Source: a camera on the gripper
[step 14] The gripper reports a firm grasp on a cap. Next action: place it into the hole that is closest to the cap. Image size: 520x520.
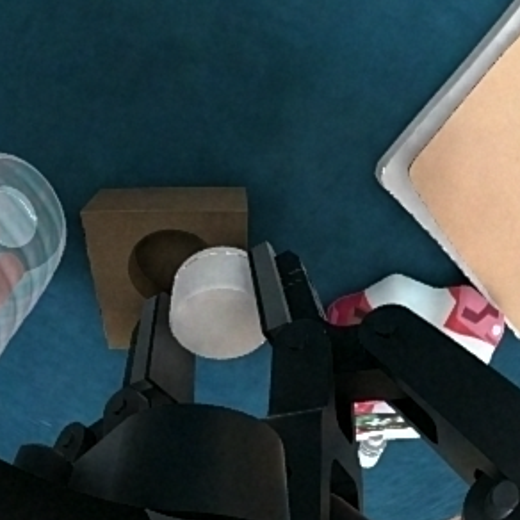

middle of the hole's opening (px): (173, 271)
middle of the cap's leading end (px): (220, 286)
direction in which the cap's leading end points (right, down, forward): [-0.01, -0.60, 0.80]
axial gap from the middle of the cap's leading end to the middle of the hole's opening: 5.7 mm
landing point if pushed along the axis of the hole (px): (221, 277)
